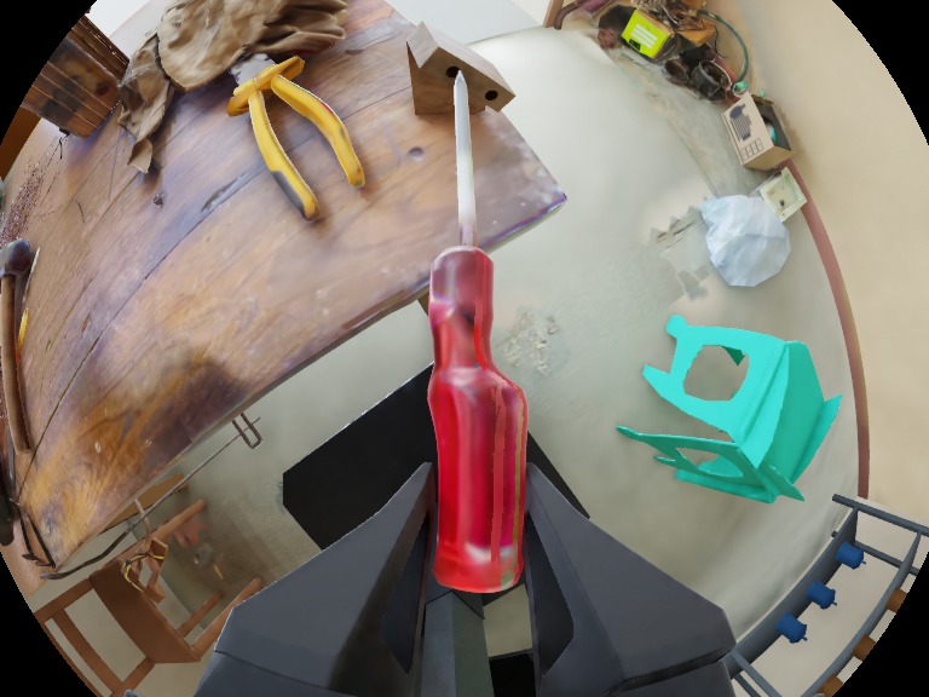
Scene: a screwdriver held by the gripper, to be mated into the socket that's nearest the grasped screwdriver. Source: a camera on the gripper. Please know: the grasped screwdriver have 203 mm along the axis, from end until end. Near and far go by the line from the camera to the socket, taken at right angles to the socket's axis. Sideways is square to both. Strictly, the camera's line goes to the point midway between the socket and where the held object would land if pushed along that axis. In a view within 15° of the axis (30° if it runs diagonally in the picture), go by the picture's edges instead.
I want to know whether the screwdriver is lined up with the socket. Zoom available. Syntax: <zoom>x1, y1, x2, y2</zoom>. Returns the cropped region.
<zoom>410, 0, 540, 130</zoom>
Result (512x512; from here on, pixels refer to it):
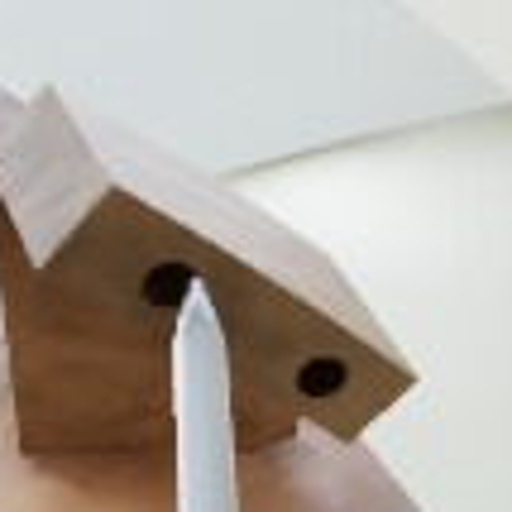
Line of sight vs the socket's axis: 32°
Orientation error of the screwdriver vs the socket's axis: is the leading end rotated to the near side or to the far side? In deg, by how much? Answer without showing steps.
Near side, 1°
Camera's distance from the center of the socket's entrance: 17.7 cm
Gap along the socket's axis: 1.8 mm
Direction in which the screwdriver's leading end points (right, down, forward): [-0.02, -0.99, 0.15]
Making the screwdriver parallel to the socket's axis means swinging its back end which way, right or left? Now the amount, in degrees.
Right, 16°
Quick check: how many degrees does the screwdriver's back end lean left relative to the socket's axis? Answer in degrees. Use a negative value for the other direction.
16
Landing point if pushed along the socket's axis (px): [192, 278]
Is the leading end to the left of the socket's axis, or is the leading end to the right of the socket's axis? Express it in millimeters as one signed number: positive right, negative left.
2.6
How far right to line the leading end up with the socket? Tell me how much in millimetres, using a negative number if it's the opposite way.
-2.6
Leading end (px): [196, 285]
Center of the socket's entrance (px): [170, 285]
